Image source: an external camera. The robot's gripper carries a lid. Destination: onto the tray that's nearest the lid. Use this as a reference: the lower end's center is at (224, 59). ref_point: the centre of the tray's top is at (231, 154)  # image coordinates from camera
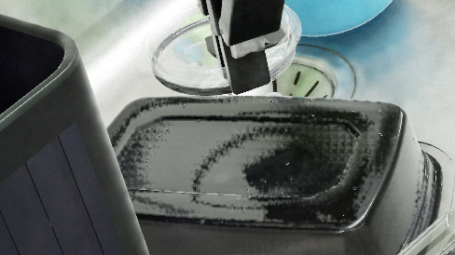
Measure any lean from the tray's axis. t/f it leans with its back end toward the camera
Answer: false
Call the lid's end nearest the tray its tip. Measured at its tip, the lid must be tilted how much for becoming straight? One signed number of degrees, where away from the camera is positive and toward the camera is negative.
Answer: +2°
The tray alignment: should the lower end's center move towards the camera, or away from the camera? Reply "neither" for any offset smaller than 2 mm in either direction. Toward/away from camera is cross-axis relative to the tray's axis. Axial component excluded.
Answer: towards
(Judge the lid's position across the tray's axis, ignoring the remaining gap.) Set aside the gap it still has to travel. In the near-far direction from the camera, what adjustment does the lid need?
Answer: Move it nearer the camera.
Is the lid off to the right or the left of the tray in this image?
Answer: The right
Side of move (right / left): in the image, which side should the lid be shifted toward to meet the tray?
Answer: Left
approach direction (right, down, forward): [0.21, 0.78, 0.58]
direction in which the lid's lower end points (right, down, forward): [0.15, 0.82, 0.56]
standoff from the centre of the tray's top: 37.4 mm
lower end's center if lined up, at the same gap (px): (216, 101)
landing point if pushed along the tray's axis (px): (239, 111)
